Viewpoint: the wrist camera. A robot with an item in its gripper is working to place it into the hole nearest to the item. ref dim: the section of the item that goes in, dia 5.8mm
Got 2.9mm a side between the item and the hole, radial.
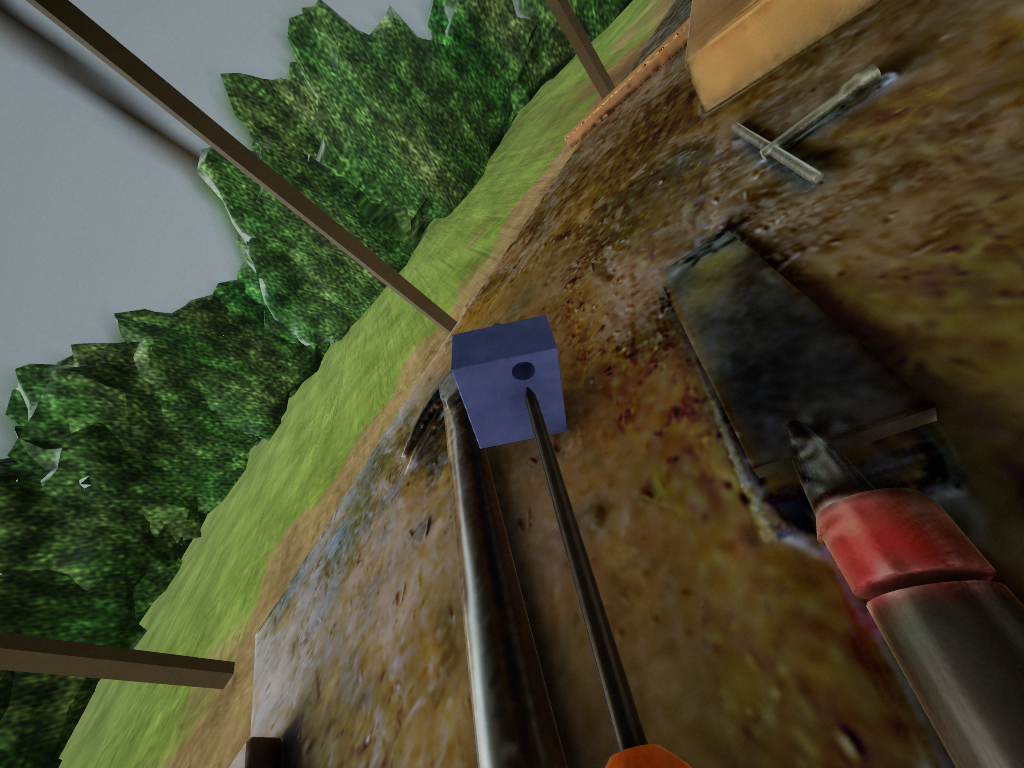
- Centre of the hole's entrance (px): (523, 371)
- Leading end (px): (527, 387)
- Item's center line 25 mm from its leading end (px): (537, 420)
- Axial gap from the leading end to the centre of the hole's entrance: 9.2 mm
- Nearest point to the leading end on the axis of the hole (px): (526, 383)
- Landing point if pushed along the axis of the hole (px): (525, 375)

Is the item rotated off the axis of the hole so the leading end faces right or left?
Left

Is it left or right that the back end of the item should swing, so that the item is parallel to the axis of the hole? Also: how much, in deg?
2 degrees left

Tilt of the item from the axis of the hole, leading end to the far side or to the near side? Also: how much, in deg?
6 degrees to the far side

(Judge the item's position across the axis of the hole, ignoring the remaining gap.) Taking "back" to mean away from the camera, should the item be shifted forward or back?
forward

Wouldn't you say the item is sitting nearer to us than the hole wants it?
No
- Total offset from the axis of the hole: 3.1 mm
